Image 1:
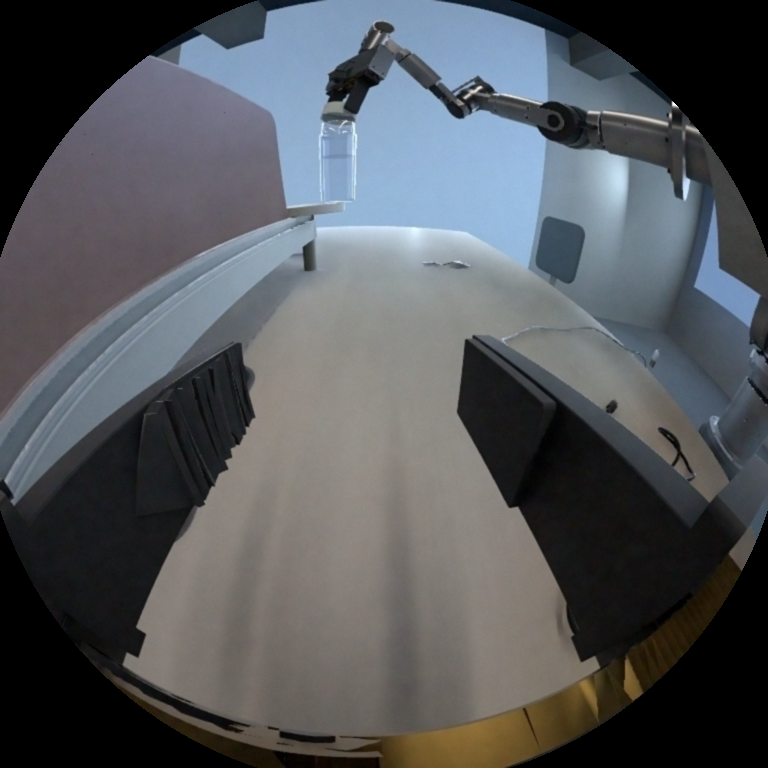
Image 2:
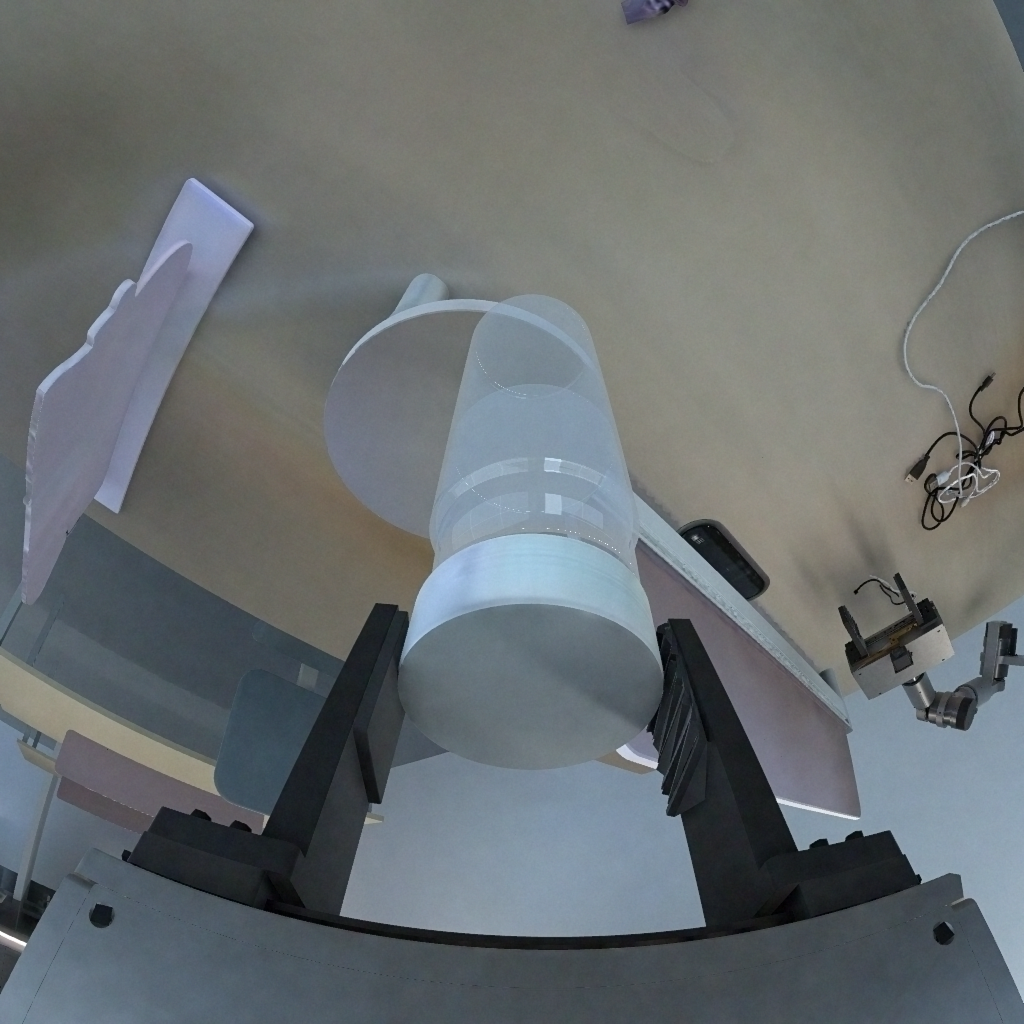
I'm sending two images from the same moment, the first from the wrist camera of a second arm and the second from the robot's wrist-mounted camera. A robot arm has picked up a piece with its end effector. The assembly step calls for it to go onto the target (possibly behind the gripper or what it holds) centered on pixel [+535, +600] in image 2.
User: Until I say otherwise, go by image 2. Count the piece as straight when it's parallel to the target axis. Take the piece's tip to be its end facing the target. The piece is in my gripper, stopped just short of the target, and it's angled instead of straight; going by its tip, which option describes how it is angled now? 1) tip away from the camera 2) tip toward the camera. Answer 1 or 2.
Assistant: 1
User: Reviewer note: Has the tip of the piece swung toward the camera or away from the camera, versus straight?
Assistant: The tip has swung 14° away from the camera.
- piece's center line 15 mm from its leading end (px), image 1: x=339, y=113
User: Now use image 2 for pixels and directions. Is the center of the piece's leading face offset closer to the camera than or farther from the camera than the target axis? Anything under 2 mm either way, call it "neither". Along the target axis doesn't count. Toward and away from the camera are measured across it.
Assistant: neither
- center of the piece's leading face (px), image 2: x=532, y=632
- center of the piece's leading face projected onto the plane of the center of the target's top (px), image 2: x=531, y=599
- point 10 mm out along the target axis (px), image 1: x=338, y=119
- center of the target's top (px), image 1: x=338, y=124
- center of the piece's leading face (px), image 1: x=338, y=119
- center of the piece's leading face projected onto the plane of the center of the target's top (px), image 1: x=338, y=124
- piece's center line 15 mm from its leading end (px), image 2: x=531, y=670
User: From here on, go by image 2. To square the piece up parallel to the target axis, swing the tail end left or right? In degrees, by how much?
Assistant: 1° right
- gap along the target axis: 11.5 mm
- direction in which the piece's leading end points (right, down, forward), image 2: [0.04, -0.52, 0.86]
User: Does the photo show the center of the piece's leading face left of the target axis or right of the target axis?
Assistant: left
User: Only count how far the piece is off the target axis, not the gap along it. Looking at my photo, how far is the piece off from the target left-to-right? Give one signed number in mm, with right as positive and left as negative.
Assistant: -1.1 mm
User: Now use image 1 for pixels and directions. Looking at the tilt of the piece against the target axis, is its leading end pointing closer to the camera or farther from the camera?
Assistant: closer
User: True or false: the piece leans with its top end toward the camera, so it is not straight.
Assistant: False
